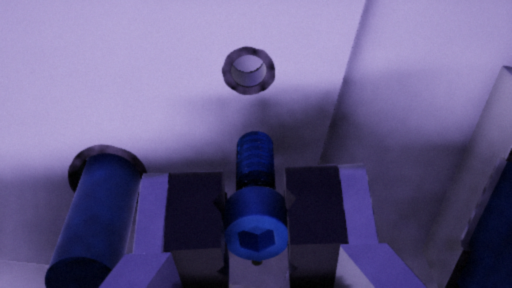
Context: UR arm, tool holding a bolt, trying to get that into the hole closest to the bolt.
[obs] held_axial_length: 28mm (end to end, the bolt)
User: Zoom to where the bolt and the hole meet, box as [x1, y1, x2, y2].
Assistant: [100, 10, 370, 280]
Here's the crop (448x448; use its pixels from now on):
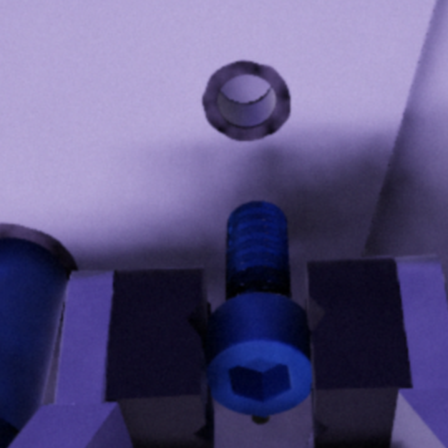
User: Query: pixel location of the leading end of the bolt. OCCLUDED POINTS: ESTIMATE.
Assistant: (256, 222)
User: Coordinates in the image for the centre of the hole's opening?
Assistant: (246, 102)
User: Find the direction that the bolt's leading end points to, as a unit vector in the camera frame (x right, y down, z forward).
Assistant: [-0.02, -0.62, 0.78]
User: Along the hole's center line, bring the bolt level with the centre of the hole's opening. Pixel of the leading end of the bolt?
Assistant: (249, 142)
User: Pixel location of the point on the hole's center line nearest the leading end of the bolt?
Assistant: (253, 177)
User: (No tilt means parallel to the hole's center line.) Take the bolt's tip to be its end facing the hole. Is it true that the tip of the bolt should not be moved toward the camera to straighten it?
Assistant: Yes
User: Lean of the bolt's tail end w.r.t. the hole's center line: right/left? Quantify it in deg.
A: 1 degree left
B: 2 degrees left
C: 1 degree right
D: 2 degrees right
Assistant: B
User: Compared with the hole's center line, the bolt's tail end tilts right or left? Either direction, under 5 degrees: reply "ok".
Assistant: ok
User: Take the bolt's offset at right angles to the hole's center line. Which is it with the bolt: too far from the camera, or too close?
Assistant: Too far from the camera, 6.7 mm.
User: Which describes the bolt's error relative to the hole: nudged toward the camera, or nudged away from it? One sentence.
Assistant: It's nudged away from the camera.
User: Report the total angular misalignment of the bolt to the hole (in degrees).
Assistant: 8
